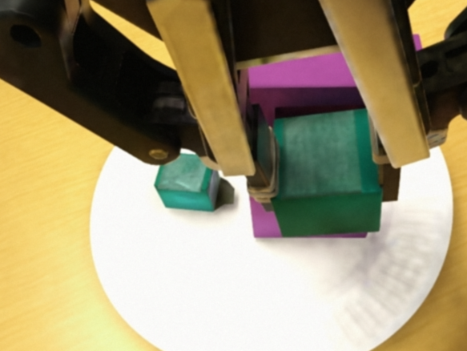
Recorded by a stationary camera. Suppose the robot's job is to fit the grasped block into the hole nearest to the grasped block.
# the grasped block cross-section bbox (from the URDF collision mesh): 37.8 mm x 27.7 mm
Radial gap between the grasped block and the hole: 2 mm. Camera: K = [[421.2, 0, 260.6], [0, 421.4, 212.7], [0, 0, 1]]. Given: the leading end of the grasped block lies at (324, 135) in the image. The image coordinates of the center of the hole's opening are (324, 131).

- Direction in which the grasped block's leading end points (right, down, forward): [0.05, -0.84, 0.54]

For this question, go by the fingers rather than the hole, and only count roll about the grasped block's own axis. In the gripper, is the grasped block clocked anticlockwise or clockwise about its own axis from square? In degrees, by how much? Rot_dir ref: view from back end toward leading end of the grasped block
Clockwise, 2°

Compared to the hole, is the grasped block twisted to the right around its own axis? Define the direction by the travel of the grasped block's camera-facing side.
No

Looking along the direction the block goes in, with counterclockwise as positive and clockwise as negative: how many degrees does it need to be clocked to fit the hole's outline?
-10°
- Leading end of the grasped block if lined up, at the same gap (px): (325, 138)
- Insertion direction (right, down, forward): [0.02, -0.88, 0.48]

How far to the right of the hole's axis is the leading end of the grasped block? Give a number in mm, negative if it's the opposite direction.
0

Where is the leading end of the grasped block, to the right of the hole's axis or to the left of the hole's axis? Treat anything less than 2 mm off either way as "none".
none

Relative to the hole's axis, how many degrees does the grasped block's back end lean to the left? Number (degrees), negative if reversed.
1

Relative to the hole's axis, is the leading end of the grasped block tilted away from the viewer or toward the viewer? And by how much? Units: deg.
Away, 4°

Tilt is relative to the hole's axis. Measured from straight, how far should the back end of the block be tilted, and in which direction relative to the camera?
4°, away from the camera

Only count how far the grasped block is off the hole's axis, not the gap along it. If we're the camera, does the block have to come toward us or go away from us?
away from us
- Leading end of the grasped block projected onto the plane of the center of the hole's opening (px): (323, 129)
